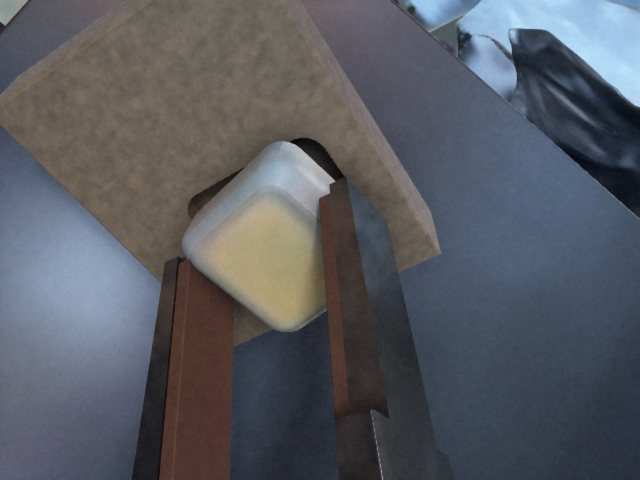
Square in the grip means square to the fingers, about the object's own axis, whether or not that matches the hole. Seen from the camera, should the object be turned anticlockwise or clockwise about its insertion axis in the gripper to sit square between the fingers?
Clockwise
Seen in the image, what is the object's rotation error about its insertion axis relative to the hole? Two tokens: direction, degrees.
anticlockwise 14
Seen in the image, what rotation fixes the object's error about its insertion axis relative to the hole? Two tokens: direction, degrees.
clockwise 14
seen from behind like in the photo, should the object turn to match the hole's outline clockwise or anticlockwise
clockwise
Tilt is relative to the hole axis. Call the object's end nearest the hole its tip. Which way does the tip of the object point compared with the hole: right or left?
Right
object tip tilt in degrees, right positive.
8
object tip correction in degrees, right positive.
-8
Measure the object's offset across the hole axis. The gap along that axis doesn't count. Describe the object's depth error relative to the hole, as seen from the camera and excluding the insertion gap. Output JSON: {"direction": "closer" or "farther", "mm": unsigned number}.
{"direction": "closer", "mm": 1.8}
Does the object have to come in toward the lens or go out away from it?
out
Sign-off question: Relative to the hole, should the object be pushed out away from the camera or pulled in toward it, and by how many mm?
Out away from the camera, 1.8 mm
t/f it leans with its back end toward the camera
true
